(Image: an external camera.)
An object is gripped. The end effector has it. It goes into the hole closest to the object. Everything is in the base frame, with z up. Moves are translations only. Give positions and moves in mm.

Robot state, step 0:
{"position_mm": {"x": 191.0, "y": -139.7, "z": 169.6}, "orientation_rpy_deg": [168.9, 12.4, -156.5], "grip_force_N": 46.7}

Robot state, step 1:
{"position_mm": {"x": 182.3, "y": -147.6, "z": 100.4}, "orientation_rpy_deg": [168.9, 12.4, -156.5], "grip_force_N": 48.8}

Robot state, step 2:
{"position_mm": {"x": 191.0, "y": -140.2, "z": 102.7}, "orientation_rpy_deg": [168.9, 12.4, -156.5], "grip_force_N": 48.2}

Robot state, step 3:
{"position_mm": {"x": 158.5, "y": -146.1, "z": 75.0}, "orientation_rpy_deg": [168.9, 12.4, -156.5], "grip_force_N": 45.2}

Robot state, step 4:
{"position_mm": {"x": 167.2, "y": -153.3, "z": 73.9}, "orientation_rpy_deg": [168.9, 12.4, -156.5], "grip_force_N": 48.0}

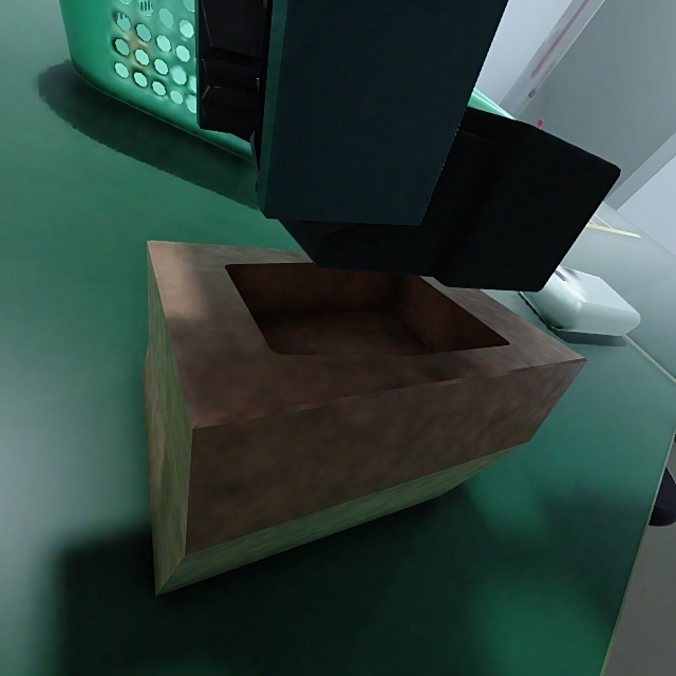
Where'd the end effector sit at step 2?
{"x": 191.0, "y": -140.2, "z": 102.7}

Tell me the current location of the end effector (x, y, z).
{"x": 167.2, "y": -153.3, "z": 73.9}
